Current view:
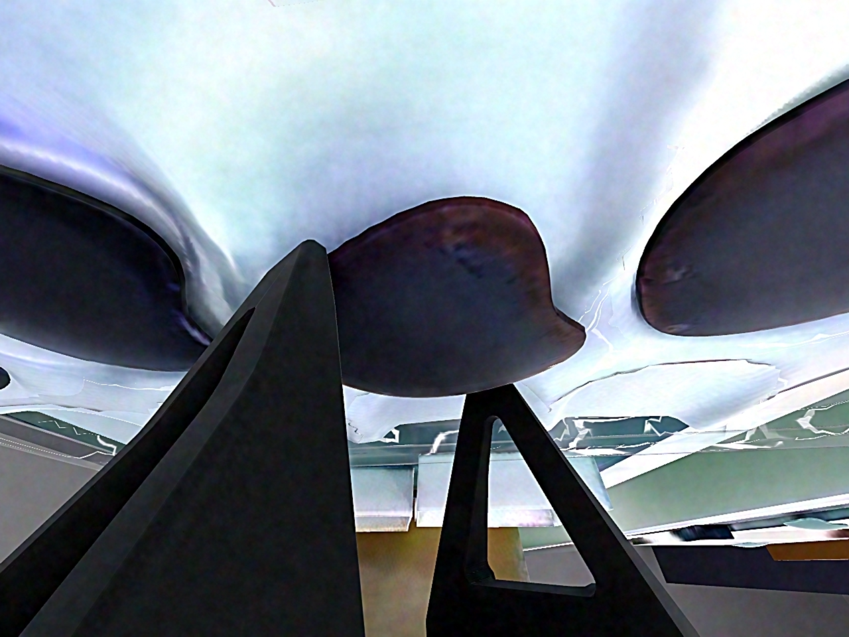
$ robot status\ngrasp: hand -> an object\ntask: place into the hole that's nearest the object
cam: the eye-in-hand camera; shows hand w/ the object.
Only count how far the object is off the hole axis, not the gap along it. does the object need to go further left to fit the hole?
yes

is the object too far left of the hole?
no

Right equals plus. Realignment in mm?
-1 mm

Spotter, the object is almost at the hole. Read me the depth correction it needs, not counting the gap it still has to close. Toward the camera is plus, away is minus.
+13 mm

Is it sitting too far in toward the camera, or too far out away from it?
Too far out away from it

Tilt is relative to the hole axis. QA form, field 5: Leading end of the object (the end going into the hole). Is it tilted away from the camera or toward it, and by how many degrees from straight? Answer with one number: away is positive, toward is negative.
-8°
